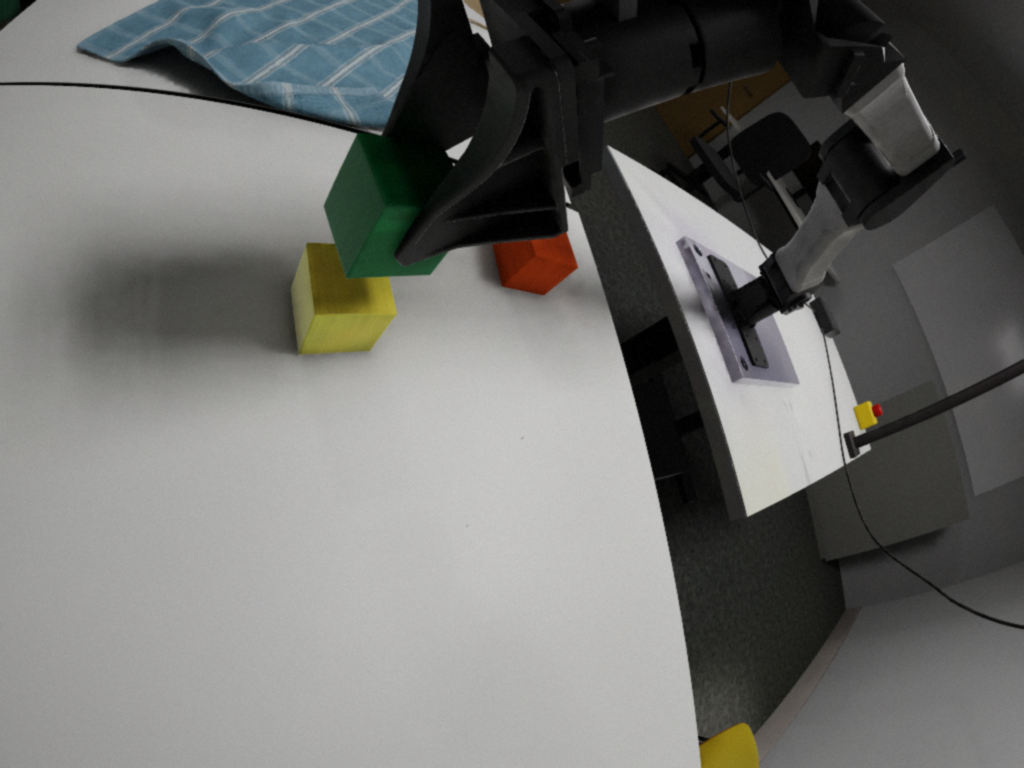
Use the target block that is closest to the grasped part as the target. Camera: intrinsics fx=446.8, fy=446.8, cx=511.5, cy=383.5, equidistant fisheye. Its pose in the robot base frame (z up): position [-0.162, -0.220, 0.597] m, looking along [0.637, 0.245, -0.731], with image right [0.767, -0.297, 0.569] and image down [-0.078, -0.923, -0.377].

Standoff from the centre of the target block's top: 33.8 mm

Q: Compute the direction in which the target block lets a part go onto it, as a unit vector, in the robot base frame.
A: [0.00, 0.00, -1.00]

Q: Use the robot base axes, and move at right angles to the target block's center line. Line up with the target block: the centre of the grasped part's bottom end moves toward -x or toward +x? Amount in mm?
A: -x, 3.3 mm
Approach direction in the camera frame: [-0.57, 0.38, 0.73]

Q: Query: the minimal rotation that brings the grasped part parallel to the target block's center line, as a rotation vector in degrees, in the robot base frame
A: [3, -2, 0]
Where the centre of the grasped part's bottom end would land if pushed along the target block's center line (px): (356, 275)

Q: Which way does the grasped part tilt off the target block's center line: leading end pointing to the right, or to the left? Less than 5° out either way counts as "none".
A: none

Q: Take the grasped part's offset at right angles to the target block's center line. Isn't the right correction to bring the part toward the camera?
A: Yes
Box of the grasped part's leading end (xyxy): [322, 205, 430, 279]
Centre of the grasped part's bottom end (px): (376, 240)

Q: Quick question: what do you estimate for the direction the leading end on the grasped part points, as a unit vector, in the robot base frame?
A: [-0.04, -0.06, -1.00]

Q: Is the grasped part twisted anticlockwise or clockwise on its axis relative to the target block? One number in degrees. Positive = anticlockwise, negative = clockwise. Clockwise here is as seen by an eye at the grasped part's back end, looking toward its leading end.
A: 7

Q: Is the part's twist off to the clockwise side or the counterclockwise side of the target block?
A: counterclockwise
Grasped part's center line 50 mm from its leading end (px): (418, 171)
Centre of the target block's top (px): (351, 277)

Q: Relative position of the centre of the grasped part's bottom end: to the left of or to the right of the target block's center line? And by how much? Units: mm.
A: Right, 2.2 mm

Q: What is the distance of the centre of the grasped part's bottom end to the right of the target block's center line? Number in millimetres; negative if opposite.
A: 2.2
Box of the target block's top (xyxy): [306, 241, 398, 315]

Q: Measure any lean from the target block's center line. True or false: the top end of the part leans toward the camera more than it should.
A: False
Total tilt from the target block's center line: 4°
